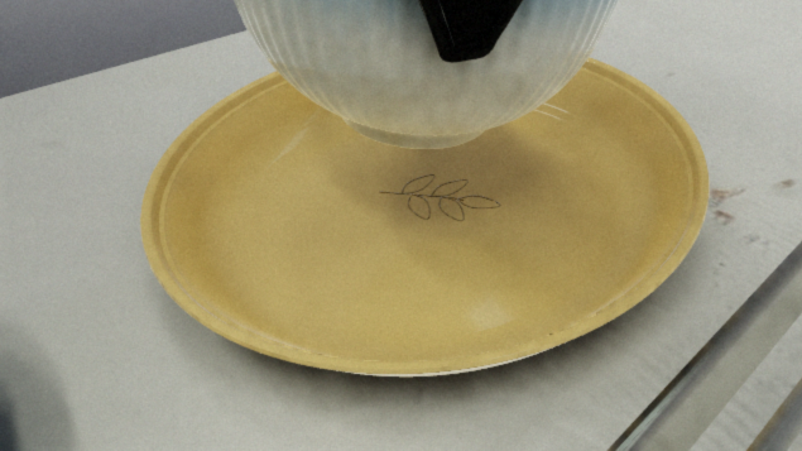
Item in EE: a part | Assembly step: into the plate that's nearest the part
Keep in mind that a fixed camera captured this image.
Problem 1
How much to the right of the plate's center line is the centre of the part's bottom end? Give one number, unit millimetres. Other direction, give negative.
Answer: -4

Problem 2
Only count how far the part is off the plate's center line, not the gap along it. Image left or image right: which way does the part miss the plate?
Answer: Image left

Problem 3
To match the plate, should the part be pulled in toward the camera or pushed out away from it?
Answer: Pushed out

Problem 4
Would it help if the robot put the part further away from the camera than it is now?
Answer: Yes

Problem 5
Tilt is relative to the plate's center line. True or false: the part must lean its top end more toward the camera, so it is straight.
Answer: True

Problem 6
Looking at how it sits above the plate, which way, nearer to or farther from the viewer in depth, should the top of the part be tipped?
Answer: Toward the viewer

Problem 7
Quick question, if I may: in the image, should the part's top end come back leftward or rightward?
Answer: It should come back 10° leftward.
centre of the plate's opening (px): (429, 147)
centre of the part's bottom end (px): (414, 116)
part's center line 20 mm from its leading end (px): (419, 59)
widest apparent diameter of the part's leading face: 148 px
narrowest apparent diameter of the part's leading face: 64 px
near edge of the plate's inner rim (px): (453, 357)
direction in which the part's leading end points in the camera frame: [-0.13, 0.85, 0.50]
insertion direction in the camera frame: [0.03, 0.81, 0.59]
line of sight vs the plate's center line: 57°
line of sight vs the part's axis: 65°
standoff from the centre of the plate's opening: 18 mm
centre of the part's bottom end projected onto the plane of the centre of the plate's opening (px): (419, 160)
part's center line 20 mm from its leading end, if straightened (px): (409, 61)
